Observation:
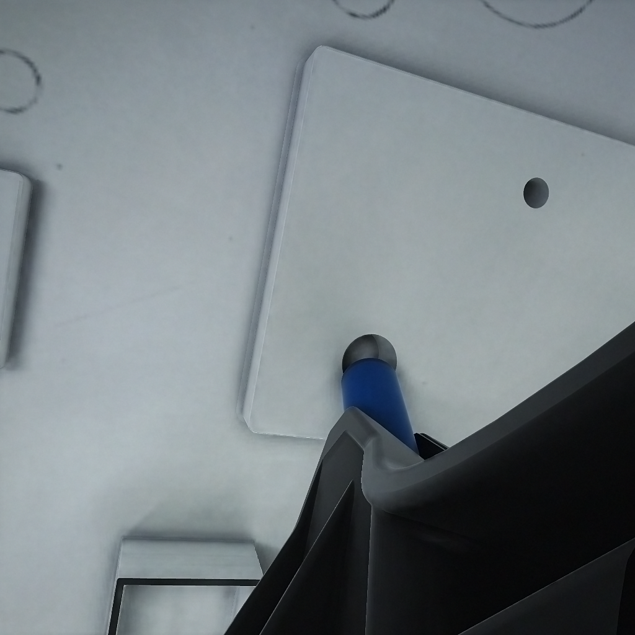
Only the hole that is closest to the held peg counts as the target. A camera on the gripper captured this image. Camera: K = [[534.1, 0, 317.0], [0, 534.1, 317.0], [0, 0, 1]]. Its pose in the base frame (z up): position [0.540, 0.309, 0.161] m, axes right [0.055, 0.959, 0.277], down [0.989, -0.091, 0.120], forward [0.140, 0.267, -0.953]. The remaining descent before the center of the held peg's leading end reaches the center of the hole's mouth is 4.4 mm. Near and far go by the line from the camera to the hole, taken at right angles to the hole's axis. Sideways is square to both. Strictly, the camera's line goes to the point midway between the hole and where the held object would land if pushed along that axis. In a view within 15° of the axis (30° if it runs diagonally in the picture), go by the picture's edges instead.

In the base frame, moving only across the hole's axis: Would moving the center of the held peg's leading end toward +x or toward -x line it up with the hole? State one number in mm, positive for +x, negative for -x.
-4.4
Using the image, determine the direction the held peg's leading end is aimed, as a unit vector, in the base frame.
[-0.26, 0.28, -0.92]
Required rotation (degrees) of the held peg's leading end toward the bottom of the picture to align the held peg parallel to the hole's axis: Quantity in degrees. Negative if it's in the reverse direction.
22
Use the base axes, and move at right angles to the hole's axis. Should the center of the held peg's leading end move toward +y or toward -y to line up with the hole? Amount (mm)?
+y, 2.2 mm
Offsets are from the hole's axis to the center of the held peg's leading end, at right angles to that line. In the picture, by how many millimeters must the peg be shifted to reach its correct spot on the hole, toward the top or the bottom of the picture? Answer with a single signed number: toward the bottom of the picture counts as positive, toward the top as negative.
-4.8 mm
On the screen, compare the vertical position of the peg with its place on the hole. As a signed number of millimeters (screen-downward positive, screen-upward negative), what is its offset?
+4.8 mm
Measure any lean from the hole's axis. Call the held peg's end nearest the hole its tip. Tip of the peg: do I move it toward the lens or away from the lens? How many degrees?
Toward the lens, 5°
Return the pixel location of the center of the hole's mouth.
[370, 363]
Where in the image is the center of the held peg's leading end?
[369, 382]
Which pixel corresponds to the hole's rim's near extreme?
[346, 349]
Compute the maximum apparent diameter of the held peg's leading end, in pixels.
57 px
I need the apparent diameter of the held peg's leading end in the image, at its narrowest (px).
49 px
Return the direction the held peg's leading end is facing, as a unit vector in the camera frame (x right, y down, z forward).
[0.00, -0.40, 0.92]
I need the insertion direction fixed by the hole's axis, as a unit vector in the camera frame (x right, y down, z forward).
[-0.28, -0.12, 0.95]
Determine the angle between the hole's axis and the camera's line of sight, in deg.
25°
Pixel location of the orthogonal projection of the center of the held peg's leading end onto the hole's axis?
[375, 366]
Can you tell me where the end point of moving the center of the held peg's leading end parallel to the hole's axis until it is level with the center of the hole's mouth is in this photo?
[363, 378]
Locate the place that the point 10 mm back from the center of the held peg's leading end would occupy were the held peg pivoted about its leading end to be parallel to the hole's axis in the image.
[383, 391]
